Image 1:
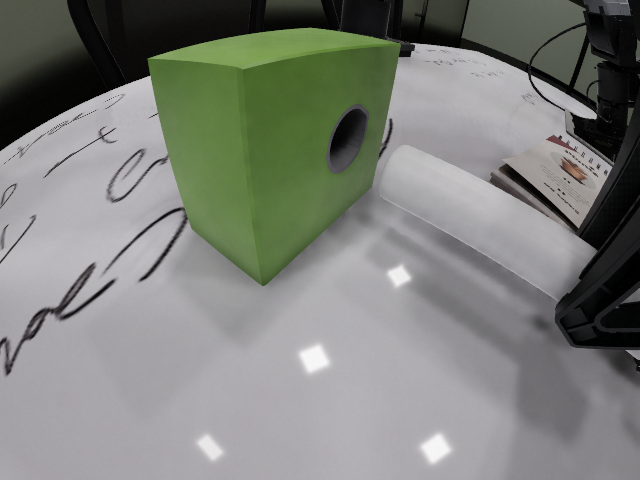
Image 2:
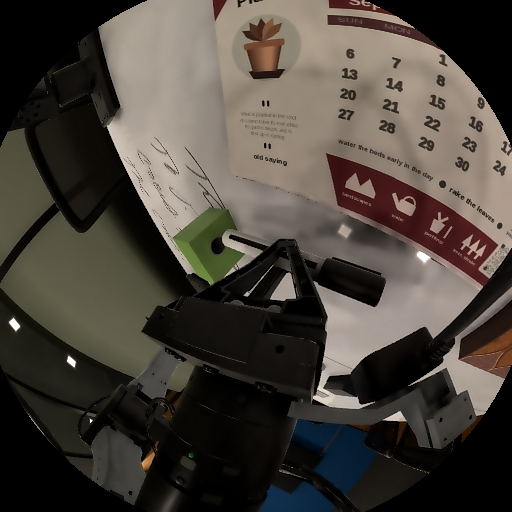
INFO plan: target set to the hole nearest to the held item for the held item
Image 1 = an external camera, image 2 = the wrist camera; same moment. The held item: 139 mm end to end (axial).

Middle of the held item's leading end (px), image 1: (391,170)
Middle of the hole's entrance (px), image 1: (349,138)
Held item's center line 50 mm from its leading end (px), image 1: (549,256)
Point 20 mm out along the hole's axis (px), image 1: (417,168)
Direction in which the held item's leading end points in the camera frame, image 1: [-0.76, -0.48, 0.43]
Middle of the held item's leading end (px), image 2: (228,237)
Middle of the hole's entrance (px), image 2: (218,245)
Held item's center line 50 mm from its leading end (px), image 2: (269,251)
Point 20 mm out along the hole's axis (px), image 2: (231,249)
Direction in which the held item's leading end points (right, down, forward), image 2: [-0.74, -0.29, 0.60]
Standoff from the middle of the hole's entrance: 11.5 mm
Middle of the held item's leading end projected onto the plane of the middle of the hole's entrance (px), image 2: (220,235)
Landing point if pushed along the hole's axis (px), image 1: (357,154)

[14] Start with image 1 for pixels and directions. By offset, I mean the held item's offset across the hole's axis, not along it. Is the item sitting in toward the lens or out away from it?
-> out

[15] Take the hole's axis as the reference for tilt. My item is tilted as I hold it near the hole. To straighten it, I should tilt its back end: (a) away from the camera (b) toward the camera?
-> a

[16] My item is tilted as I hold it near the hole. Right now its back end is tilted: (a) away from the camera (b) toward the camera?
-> b

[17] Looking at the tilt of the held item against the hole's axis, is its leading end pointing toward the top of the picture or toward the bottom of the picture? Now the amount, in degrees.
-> 0°

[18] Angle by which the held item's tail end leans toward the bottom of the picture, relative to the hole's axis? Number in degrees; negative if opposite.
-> 0
